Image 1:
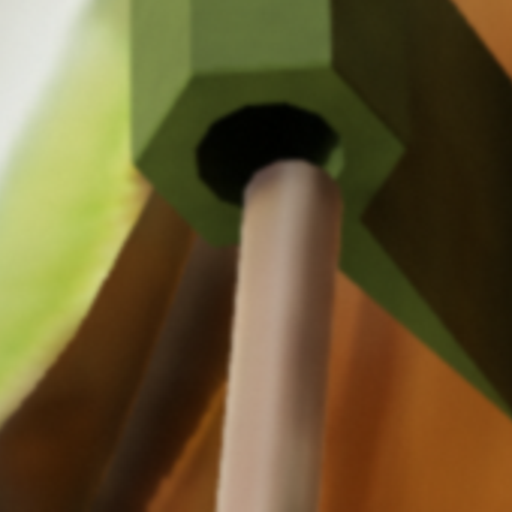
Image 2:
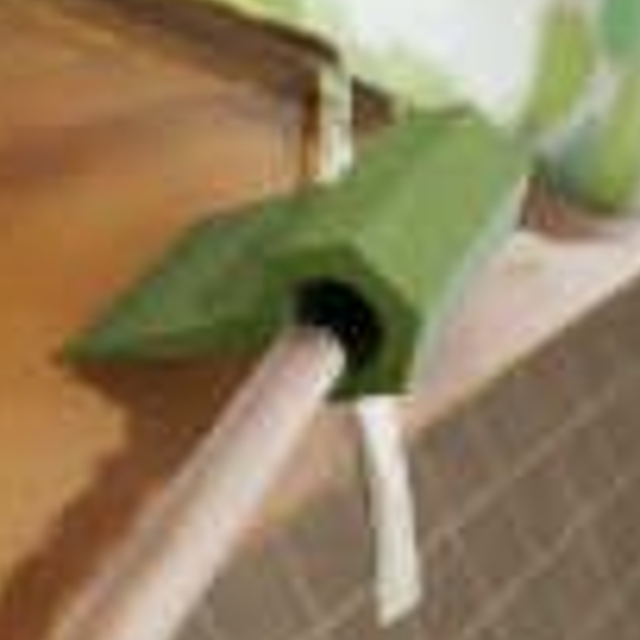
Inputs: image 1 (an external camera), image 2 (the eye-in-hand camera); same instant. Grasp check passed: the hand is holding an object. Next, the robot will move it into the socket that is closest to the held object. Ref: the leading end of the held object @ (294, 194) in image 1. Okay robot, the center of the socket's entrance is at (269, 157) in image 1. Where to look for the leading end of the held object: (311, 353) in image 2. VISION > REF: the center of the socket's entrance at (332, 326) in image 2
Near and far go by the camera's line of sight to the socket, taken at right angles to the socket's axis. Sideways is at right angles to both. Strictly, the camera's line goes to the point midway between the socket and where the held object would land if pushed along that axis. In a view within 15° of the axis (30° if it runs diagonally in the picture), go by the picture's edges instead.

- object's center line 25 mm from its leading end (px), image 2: (246, 446)
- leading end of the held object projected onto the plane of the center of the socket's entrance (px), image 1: (293, 162)
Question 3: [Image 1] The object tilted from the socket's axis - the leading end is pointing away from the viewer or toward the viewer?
away
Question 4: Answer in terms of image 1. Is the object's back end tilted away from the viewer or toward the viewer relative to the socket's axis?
toward
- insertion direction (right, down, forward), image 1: [-0.04, -0.66, 0.75]
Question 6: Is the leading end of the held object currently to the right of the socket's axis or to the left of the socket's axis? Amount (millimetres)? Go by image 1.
right, 2.2 mm
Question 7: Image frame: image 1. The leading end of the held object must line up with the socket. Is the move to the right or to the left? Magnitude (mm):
left, 2.2 mm
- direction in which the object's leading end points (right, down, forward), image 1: [0.04, -0.61, 0.79]
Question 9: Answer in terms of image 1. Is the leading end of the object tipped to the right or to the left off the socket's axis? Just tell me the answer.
right
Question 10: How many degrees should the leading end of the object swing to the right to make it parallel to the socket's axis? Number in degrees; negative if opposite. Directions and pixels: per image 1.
-4
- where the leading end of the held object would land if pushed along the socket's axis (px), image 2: (323, 338)
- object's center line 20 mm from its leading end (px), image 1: (281, 336)
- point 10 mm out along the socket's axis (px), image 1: (271, 231)
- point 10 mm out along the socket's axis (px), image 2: (303, 363)
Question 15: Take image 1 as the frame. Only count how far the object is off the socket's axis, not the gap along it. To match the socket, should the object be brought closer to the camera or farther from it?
Closer
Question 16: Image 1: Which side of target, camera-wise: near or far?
Far.
